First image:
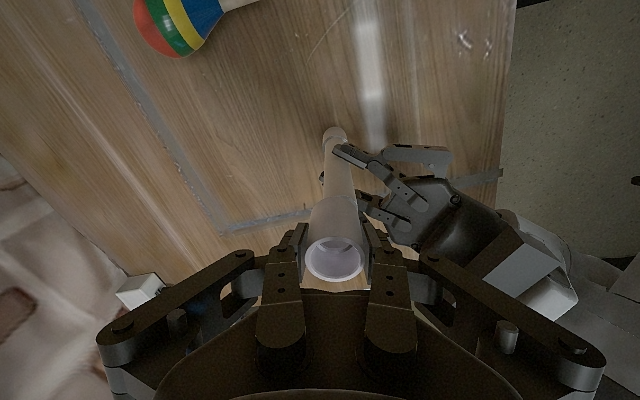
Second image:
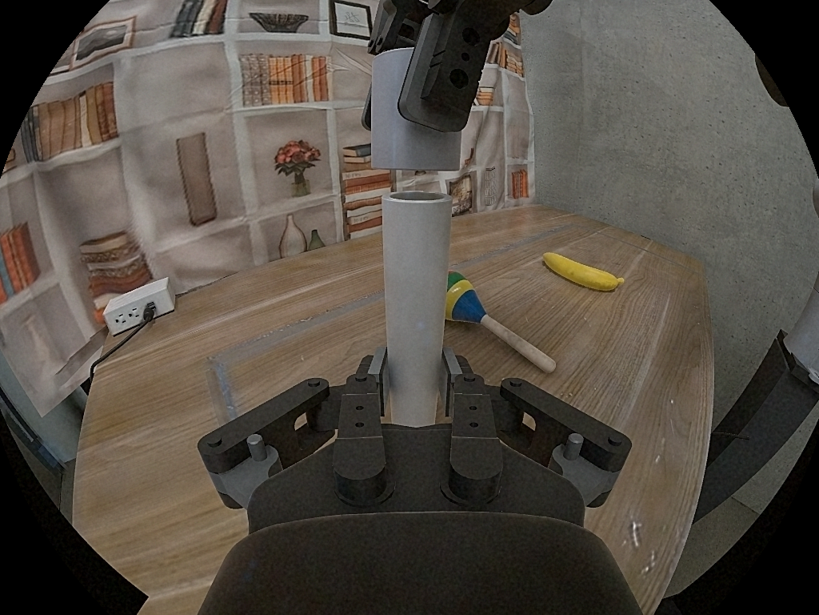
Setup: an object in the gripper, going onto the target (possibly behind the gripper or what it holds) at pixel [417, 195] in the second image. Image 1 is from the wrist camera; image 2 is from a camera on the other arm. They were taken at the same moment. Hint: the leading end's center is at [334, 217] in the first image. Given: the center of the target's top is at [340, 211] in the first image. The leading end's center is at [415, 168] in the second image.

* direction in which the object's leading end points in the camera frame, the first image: [0.05, -0.49, 0.87]
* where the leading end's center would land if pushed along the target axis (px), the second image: [415, 193]
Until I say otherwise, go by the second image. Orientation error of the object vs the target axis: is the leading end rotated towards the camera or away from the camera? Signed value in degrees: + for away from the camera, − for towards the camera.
-1.4
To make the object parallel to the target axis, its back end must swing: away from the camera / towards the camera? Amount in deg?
towards, 1.4 degrees
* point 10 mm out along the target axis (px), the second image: [417, 169]
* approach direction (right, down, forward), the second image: [0.00, 0.86, 0.52]
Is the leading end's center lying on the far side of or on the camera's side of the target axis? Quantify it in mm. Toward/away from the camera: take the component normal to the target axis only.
far side, 4.7 mm
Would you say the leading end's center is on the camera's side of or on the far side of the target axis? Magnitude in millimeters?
far side, 4.7 mm
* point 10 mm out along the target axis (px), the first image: [340, 218]
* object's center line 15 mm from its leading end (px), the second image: [416, 130]
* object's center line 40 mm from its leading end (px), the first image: [334, 256]
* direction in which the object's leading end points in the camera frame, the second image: [-0.02, 0.87, 0.50]
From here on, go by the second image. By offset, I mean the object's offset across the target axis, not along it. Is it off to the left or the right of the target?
left
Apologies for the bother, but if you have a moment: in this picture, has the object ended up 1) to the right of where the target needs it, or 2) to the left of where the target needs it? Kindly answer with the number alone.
2
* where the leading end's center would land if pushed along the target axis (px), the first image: [334, 209]
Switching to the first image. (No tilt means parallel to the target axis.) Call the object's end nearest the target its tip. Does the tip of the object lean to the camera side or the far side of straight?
It leans to the far side, by 1.8°.
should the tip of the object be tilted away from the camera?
no
